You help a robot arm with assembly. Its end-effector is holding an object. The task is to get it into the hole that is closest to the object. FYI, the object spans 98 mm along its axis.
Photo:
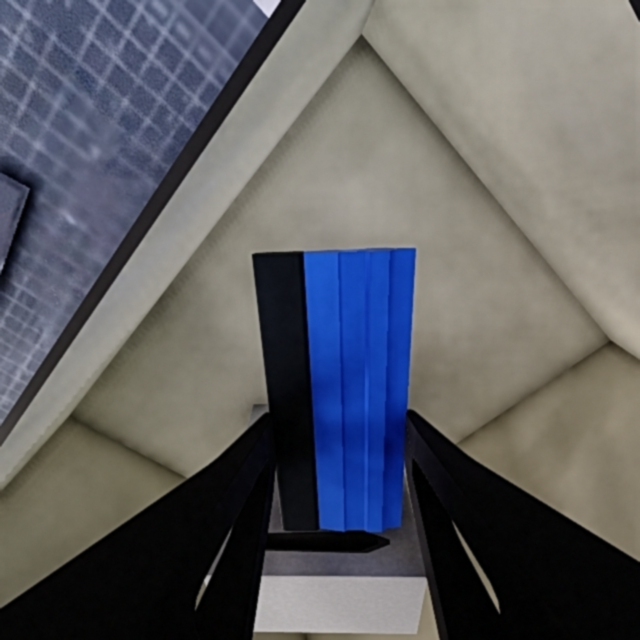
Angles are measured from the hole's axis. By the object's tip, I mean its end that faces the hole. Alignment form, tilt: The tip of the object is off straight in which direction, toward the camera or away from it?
The tip is off straight by 7° toward the camera.
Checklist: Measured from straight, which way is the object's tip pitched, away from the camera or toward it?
The tip is pitched 7° toward the camera.
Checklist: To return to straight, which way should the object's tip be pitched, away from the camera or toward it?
The tip should be pitched 7° away from the camera.
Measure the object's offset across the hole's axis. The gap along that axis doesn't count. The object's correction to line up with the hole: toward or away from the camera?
Away
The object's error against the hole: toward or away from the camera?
Toward
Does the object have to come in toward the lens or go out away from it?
out
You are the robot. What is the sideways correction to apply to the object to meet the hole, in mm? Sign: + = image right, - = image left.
-7.9 mm
